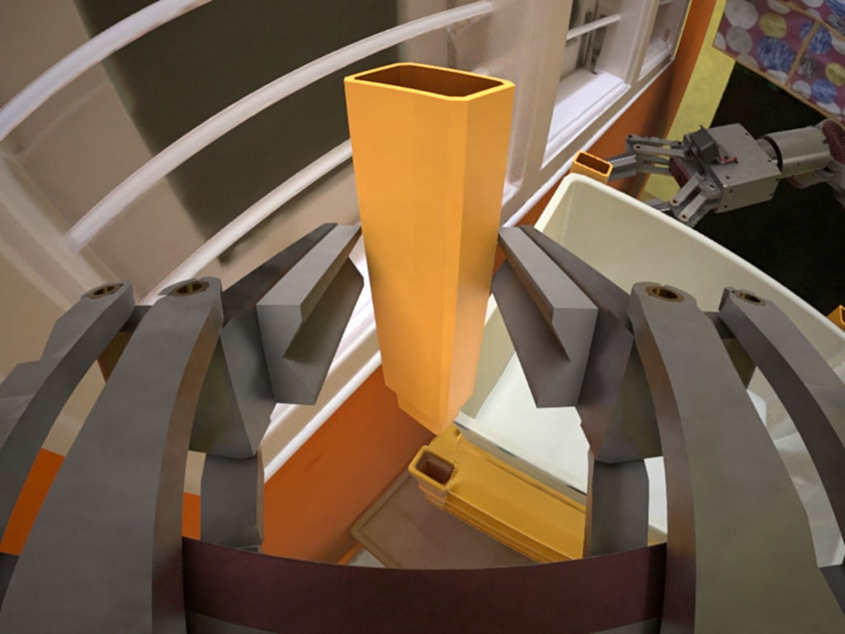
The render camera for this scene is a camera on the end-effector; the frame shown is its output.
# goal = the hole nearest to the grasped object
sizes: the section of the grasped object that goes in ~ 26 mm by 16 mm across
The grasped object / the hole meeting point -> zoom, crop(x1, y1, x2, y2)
crop(260, 230, 540, 510)
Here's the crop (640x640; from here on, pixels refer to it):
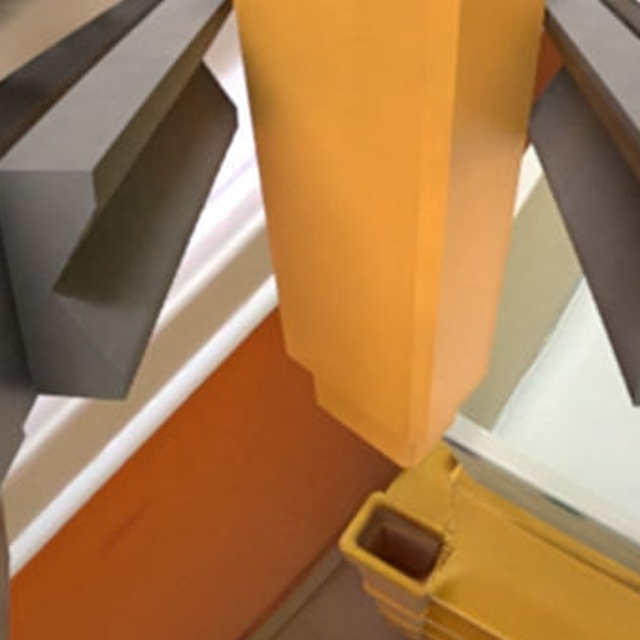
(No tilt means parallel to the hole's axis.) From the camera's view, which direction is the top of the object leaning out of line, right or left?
Right
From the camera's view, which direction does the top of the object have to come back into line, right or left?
Left
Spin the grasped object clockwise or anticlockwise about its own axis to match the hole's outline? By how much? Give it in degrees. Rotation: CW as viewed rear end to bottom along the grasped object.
anticlockwise, 7°
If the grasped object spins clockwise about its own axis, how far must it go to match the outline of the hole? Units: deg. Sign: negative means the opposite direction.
-7
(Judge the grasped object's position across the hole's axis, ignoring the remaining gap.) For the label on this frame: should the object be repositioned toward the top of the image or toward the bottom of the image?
Bottom
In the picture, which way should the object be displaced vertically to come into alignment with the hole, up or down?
Down
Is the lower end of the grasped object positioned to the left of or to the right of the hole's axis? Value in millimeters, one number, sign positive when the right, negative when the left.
0
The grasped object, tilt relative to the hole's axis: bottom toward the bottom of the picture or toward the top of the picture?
down
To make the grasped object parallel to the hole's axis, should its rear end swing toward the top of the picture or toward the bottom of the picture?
down
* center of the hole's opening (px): [397, 543]
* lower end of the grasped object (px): [384, 408]
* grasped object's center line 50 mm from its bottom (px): [384, 256]
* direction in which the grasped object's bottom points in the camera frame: [0.01, 0.67, 0.75]
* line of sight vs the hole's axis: 8°
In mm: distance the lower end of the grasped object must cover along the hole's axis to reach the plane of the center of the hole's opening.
Can't tell exactly from nearly end-on: roughly 143 to 177 mm. A look from the side would help.
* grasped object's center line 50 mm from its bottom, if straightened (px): [375, 315]
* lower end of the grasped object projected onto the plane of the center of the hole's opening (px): [397, 523]
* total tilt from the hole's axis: 12°
